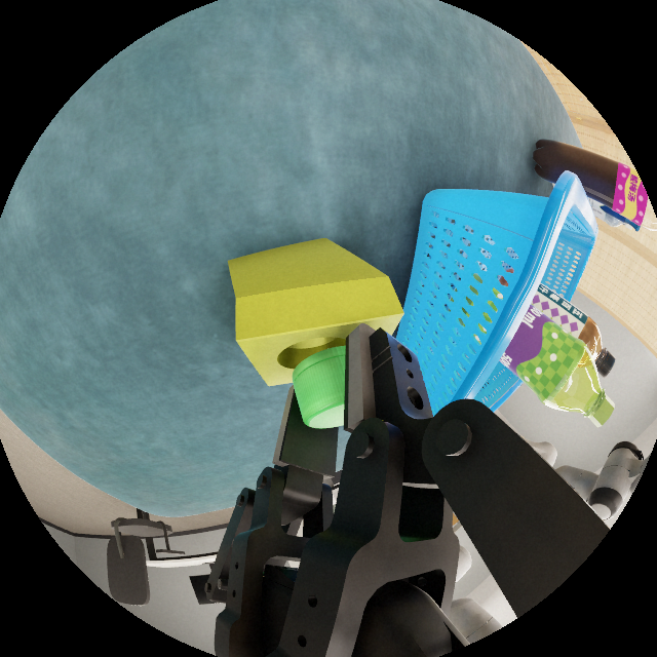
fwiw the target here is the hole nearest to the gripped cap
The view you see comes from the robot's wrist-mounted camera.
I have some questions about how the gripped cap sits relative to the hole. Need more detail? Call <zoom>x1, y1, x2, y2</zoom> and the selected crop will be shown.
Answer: <zoom>210, 260, 400, 450</zoom>
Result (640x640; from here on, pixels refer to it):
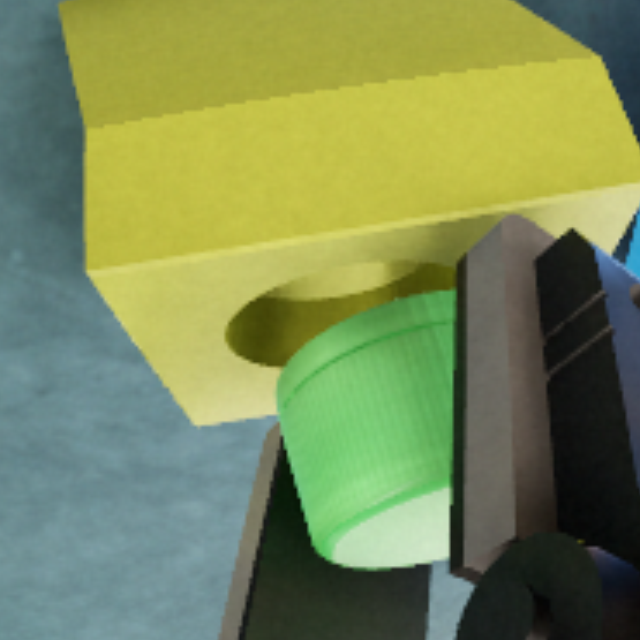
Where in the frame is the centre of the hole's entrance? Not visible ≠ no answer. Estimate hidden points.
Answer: (353, 322)
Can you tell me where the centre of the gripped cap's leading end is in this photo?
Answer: (411, 369)
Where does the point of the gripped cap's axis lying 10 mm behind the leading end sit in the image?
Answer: (436, 450)
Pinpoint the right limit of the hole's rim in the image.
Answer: (478, 295)
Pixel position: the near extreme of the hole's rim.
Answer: (337, 267)
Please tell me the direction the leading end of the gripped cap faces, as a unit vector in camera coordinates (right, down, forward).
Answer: [-0.25, -0.76, 0.59]
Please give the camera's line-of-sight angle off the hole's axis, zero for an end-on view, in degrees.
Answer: 68°
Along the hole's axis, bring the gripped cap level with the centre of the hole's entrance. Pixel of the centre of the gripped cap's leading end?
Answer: (392, 286)
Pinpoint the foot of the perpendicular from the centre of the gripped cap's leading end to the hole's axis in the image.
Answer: (369, 400)
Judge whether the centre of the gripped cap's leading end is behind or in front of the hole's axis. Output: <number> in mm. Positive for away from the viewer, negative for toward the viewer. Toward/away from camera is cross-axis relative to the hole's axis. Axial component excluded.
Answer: -8
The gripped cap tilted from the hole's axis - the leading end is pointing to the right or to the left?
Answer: left
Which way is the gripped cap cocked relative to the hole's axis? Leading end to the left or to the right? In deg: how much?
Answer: left, 3°
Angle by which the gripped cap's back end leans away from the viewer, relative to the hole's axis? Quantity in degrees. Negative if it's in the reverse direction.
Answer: -9
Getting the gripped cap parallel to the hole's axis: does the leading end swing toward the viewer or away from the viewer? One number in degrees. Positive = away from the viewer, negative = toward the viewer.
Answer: -9
